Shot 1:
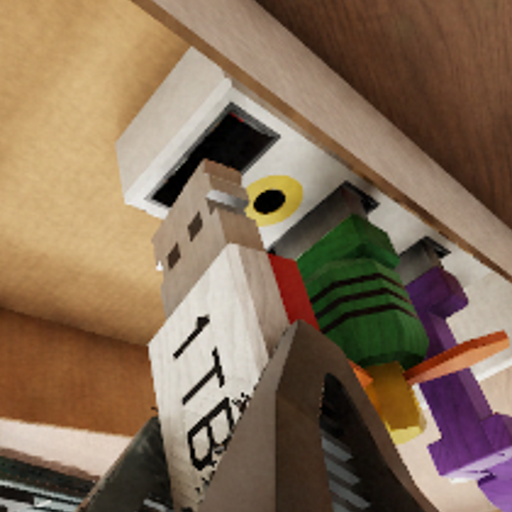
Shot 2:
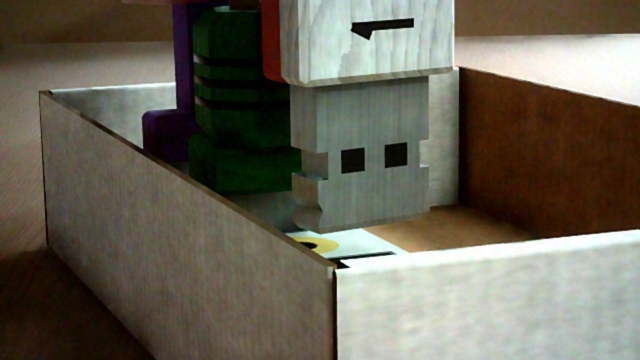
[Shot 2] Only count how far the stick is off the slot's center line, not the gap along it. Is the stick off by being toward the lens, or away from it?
Toward the lens, 2.2 mm.
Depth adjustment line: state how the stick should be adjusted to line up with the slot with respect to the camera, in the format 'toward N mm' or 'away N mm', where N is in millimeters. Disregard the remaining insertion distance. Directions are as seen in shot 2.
away 2.2 mm
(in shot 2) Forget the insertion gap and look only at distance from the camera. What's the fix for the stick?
Move it away from the camera.
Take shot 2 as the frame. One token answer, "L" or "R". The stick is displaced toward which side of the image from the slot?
R
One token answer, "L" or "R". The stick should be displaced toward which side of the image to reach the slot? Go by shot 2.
L
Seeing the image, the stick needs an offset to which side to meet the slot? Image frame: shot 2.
The left
